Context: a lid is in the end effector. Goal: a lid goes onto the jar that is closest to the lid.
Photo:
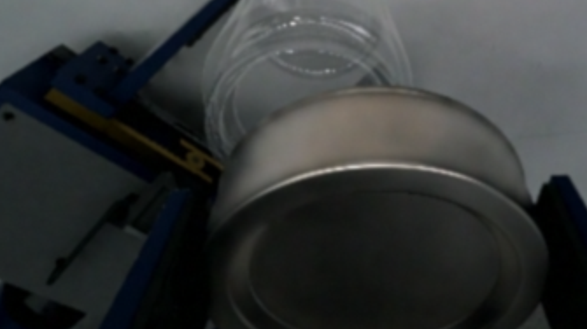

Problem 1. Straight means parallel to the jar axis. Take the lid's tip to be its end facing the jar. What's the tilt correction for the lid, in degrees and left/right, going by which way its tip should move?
4° left

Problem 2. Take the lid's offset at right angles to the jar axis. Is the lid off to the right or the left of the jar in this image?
The right

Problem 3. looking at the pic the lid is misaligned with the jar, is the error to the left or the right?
to the right

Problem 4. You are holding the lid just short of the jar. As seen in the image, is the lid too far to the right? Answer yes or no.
Yes

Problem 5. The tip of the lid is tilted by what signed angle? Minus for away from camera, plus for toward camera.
+2°

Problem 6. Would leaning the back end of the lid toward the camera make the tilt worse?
No
